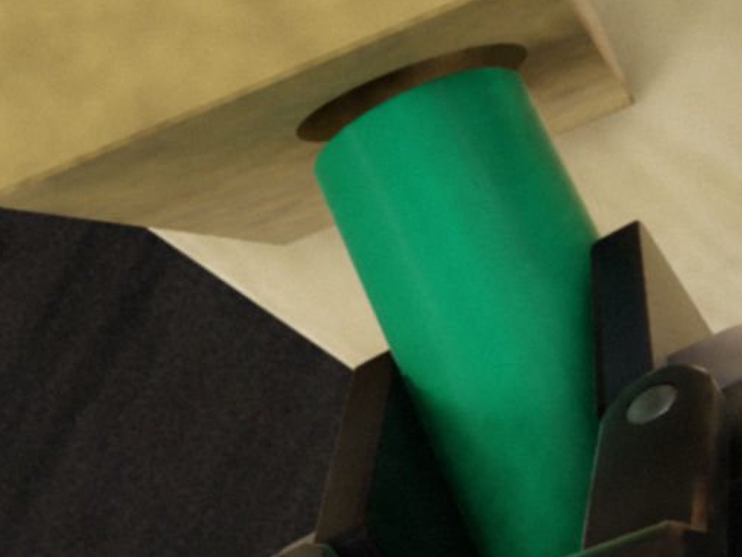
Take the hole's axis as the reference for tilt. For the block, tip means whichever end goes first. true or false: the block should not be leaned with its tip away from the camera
true
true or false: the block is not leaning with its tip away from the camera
false
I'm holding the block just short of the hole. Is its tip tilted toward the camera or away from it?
Away from the camera.
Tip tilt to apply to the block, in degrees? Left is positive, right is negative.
-5°
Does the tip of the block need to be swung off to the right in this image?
Yes.
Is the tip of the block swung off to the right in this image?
No.
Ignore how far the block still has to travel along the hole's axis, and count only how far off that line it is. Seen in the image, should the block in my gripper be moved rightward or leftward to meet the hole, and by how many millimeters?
Rightward, 0.7 mm
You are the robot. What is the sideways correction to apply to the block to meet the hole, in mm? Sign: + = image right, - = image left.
+0.7 mm
